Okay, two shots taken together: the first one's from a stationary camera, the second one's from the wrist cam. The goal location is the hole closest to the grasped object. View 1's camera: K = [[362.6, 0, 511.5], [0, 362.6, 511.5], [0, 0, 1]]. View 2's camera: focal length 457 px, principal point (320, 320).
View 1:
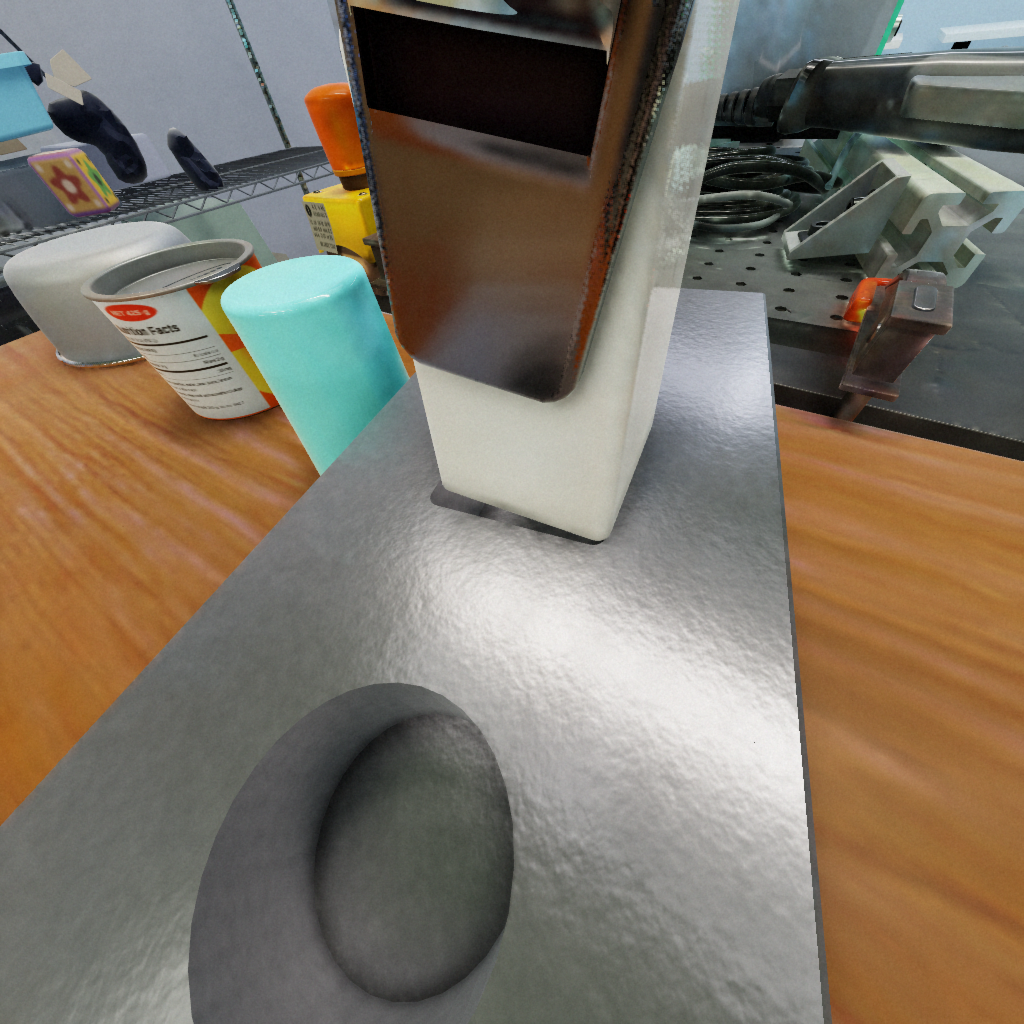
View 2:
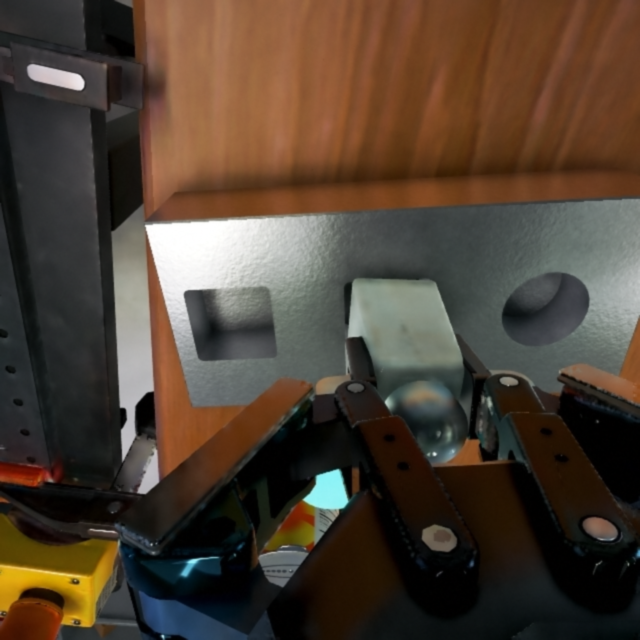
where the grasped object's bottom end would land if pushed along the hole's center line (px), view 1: (550, 464)
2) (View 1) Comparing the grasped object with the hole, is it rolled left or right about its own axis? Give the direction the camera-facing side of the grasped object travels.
left
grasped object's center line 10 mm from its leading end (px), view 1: (550, 418)
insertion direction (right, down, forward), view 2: [0.00, -0.51, 0.86]
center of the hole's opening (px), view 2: (387, 318)
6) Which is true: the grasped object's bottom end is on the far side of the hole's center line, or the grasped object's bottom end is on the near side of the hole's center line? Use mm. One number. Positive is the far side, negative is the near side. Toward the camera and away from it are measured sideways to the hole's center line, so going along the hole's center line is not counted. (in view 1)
-1.7
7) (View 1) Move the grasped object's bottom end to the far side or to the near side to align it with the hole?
far side
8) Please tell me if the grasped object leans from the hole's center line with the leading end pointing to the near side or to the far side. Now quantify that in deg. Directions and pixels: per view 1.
far side, 1.4 degrees
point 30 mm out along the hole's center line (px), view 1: (532, 322)
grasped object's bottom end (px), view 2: (389, 314)
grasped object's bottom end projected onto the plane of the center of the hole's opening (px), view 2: (388, 311)
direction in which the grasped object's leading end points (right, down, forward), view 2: [-0.02, -0.50, 0.86]
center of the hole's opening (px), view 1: (537, 459)
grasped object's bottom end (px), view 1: (550, 455)
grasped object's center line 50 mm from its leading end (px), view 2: (412, 387)
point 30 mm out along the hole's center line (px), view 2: (396, 357)
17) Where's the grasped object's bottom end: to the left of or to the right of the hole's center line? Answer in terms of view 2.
right
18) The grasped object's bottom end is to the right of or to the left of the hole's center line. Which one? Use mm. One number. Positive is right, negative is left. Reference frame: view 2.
1.5
